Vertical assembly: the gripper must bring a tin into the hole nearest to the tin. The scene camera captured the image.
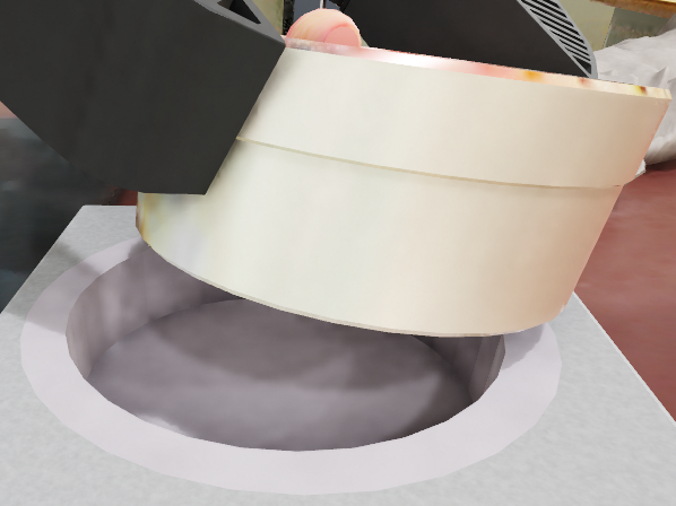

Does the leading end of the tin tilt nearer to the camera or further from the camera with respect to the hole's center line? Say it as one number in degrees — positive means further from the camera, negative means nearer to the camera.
-7
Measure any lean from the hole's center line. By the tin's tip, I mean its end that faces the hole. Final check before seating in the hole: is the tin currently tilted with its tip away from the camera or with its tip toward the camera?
It is tilted with its tip 7° toward the camera.
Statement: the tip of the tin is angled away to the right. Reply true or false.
false
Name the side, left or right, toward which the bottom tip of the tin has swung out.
left
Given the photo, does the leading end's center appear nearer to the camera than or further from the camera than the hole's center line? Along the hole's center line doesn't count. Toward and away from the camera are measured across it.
Further
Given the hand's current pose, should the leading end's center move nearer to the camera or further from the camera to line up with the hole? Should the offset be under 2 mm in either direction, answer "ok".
Nearer
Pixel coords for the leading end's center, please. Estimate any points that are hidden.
(338, 246)
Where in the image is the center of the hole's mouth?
(275, 310)
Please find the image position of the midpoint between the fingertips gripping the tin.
(468, 210)
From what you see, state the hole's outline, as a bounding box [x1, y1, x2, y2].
[67, 230, 503, 450]
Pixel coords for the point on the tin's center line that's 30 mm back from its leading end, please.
(385, 68)
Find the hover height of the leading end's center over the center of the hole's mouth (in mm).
9 mm
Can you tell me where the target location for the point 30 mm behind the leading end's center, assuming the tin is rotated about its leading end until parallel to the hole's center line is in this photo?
(359, 69)
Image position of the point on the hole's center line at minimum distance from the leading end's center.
(277, 266)
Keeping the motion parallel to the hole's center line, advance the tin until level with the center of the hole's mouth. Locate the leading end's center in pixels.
(333, 288)
